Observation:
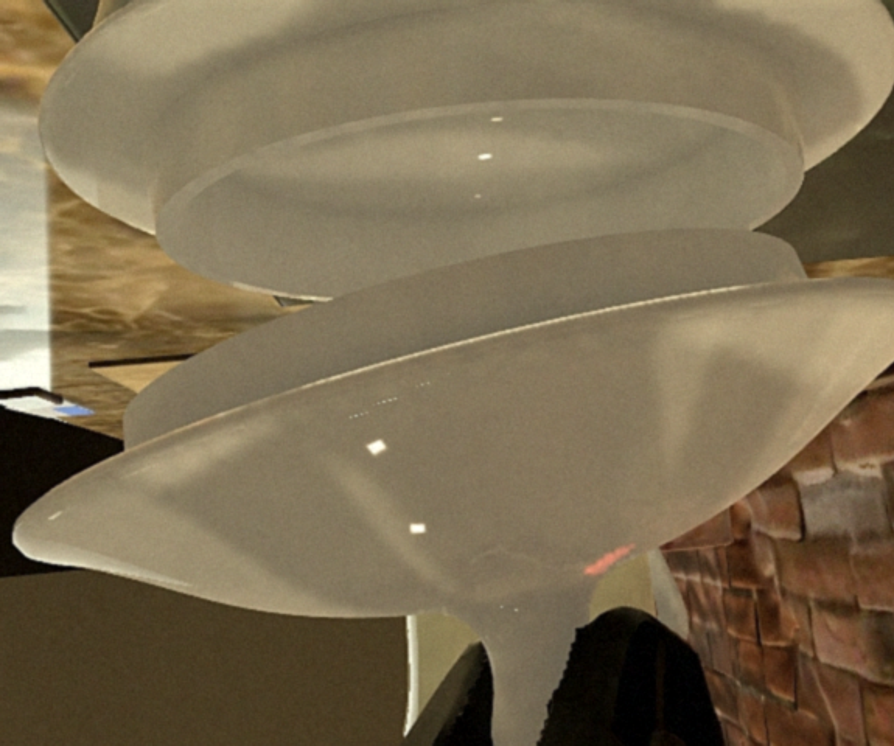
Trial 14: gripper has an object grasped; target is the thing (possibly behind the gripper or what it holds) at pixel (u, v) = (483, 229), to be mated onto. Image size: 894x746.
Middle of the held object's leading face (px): (469, 359)
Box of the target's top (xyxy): [161, 100, 805, 303]
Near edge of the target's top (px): (476, 100)
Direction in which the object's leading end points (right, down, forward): [-0.24, -0.95, 0.19]
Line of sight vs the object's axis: 78.1 degrees
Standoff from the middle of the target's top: 16 mm
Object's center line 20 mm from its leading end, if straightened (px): (485, 535)
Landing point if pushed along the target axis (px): (456, 222)
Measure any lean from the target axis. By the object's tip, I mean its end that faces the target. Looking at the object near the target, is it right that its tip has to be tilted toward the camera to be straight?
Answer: Yes
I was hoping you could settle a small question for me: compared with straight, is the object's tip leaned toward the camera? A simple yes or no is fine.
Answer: No
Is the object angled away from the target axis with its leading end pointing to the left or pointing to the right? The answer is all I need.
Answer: Left
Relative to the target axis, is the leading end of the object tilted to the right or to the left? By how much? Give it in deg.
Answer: Left, 8.4 degrees
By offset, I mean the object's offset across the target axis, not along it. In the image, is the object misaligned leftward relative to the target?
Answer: Yes
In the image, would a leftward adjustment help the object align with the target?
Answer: No
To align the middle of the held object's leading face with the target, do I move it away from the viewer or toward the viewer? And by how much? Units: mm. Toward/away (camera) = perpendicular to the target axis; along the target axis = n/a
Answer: Away, 4 mm
